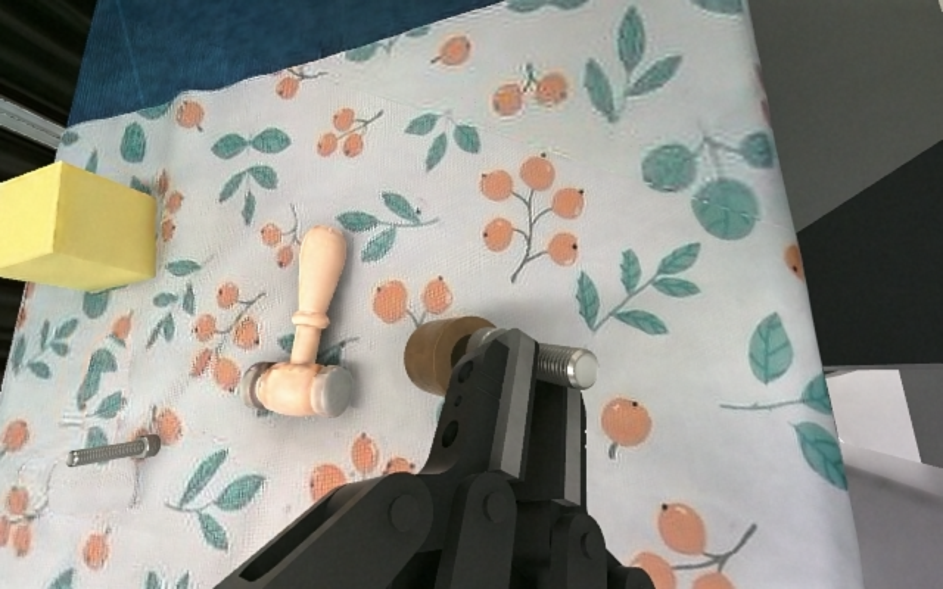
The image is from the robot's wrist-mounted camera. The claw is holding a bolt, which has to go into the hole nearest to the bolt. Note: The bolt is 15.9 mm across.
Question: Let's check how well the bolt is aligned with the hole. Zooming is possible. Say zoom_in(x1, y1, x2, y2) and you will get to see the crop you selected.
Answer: zoom_in(360, 200, 670, 510)
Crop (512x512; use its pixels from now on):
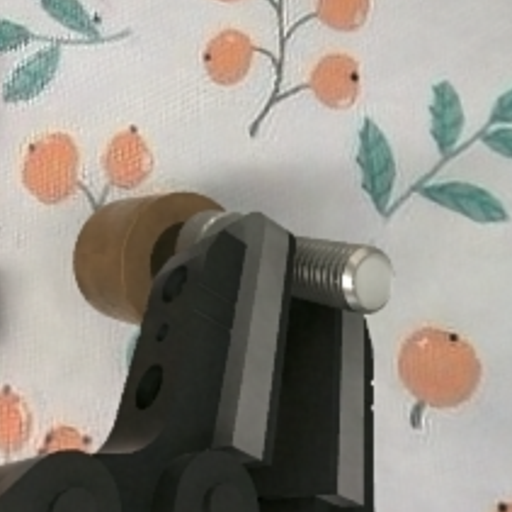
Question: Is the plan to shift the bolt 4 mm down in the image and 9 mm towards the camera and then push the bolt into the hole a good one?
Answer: Not yet. That move goes the wrong way. Tilt the bolt's tail end 4° up in the image and 3° away from the camera, pivoting on its leading end. Shift the bolt 4 mm down in the image and 9 mm away from the camera. Then guide it straight in.
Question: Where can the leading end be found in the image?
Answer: (207, 248)
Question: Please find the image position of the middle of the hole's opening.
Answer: (187, 263)
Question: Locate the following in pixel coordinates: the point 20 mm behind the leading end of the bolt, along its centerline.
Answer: (259, 258)
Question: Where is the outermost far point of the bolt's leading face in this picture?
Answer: (240, 250)
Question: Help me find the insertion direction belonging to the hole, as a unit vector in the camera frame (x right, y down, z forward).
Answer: [-0.48, 0.11, 0.87]
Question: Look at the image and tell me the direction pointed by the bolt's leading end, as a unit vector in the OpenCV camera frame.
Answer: [-0.44, 0.04, 0.90]
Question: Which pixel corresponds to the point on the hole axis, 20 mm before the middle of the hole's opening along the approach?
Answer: (231, 266)
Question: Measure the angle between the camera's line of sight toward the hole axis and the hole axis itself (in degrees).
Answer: 29
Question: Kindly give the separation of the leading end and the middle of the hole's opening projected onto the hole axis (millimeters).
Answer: 24
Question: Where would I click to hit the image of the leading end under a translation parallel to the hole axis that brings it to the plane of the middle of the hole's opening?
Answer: (157, 246)
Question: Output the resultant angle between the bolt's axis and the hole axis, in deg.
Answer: 5
